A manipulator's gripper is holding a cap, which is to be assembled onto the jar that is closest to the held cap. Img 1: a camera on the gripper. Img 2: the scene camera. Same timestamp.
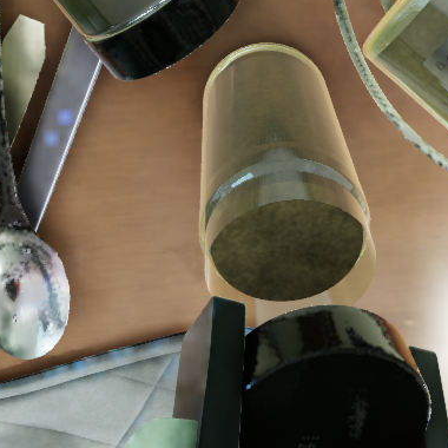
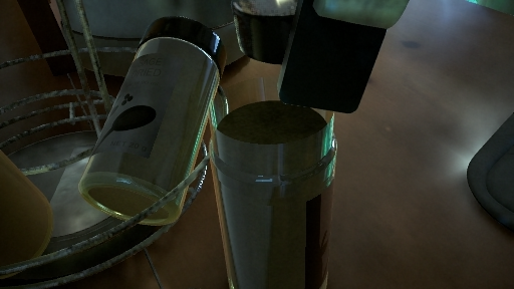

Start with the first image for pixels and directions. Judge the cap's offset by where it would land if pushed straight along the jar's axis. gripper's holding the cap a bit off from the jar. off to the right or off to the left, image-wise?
to the right
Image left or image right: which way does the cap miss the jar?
Image right
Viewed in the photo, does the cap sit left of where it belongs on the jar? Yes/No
No
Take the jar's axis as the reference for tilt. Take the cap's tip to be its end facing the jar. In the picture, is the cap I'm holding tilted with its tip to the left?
Yes
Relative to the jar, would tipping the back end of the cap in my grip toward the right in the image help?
No
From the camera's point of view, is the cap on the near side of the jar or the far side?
The far side.
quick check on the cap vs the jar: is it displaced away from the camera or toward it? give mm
away from the camera, 16.3 mm
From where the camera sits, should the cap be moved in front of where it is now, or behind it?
in front
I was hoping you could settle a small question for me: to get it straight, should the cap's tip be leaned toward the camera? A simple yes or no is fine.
Yes
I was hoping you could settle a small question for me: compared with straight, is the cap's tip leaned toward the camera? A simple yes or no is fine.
No
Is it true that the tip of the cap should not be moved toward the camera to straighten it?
No
